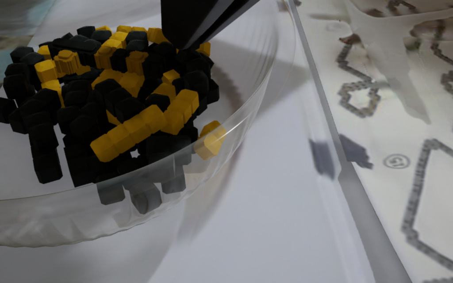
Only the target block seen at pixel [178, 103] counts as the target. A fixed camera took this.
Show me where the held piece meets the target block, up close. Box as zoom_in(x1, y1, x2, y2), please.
zoom_in(110, 10, 250, 150)
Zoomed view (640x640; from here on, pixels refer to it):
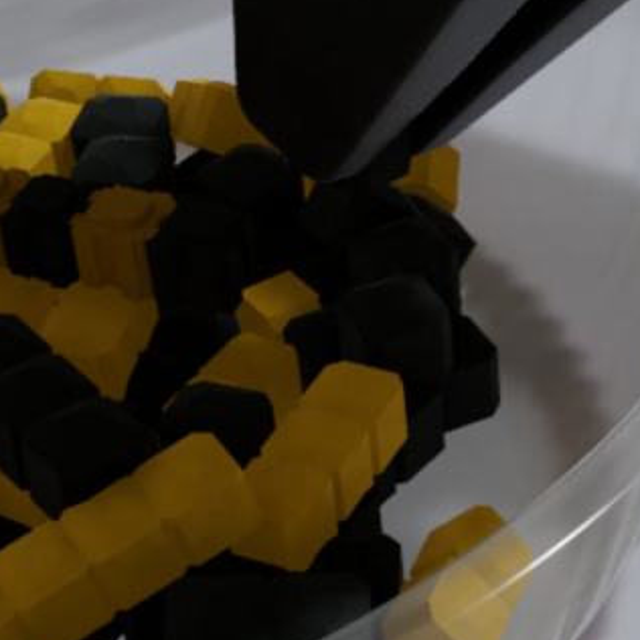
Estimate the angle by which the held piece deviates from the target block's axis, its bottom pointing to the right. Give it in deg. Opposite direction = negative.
-11
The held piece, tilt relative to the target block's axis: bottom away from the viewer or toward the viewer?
Toward
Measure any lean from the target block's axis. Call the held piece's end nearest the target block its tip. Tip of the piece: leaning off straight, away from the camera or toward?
Toward
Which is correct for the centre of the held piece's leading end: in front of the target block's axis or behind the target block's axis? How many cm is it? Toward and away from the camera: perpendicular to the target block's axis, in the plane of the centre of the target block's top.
Behind, 0.97 cm
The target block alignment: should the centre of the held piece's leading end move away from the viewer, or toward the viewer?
Toward
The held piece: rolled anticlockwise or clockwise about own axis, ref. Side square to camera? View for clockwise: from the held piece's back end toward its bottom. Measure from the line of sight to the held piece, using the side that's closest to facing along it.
Clockwise
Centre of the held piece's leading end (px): [346, 166]
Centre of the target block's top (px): [314, 429]
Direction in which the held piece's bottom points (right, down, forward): [-0.14, 0.85, 0.51]
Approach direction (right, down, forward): [0.04, 0.74, 0.67]
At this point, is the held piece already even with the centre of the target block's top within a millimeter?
No
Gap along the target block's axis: 1.90 cm
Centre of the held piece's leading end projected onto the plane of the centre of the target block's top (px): [366, 354]
